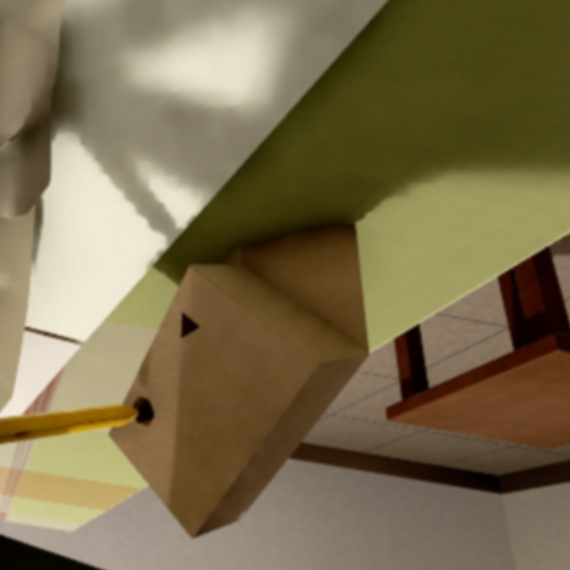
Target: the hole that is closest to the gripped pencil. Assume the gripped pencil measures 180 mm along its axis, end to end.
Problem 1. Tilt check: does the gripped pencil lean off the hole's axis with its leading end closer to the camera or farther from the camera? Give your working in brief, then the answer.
Leading end at [135, 412]
50 mm back along its center line: [30, 426]
If it were straight, that would be at [18, 434]
The difference has a component of 12.0 px closer to the camera
At about 1.62 px/mm, that's 12.0 / 1.62 = 7.4 mm
Its back end leans asin(7.4 / 50) = 9° that way, so its leading end points farther from the camera
Answer: farther

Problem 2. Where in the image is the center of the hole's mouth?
[143, 411]

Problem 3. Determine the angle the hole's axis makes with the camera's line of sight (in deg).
47 degrees

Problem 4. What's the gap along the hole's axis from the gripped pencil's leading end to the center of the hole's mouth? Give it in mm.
1.9 mm

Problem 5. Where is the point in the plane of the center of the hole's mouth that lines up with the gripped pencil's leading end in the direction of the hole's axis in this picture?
[139, 411]

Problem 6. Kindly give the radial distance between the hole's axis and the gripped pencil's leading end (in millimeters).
2.0 mm
